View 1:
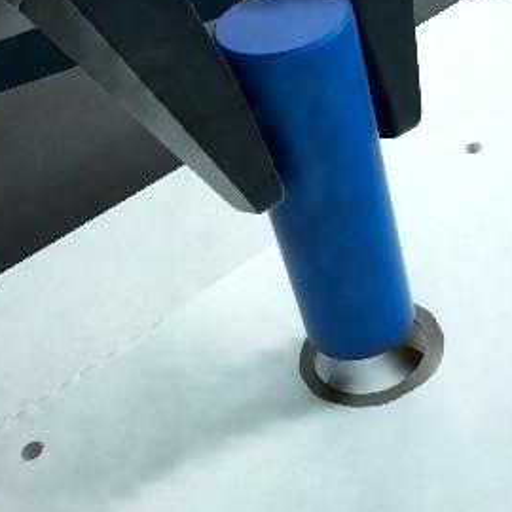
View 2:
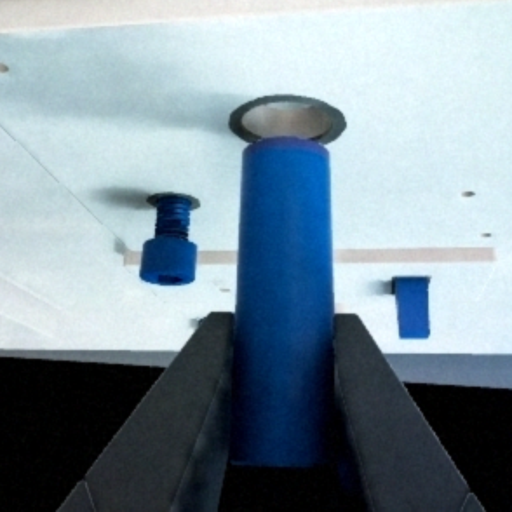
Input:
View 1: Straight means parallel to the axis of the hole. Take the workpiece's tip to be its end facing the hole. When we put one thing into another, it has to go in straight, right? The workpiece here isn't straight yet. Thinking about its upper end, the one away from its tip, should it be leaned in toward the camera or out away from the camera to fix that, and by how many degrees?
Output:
Out away from the camera, 1.7 degrees.
